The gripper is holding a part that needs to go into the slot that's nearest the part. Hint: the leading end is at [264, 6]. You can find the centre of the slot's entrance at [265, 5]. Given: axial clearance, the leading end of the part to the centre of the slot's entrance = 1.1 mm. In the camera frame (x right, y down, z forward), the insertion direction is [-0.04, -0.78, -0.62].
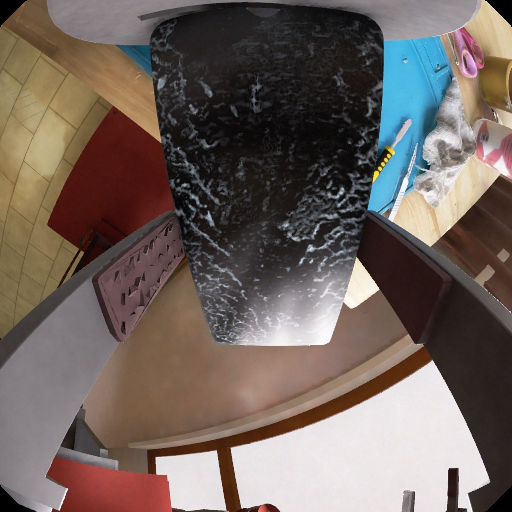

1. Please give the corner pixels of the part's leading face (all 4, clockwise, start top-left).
[158, 21], [372, 16], [369, 17], [161, 23]
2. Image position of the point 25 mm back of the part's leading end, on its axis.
[268, 77]
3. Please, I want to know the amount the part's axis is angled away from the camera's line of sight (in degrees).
67
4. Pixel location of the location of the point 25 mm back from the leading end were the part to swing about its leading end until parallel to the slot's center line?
[267, 77]
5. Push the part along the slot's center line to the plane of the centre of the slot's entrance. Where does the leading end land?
[264, 3]
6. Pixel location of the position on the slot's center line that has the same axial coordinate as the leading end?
[265, 8]
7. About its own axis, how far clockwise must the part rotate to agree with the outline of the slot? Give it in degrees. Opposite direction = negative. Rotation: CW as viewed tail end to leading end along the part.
13
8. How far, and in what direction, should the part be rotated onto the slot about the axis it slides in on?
13 degrees clockwise
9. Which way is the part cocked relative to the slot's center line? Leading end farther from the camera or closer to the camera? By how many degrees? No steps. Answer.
1 degree farther
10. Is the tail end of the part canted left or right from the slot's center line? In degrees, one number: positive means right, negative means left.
0
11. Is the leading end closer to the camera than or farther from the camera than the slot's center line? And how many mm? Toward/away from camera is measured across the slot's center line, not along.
2.0 mm closer
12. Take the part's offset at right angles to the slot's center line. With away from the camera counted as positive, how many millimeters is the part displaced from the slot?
-2.0 mm
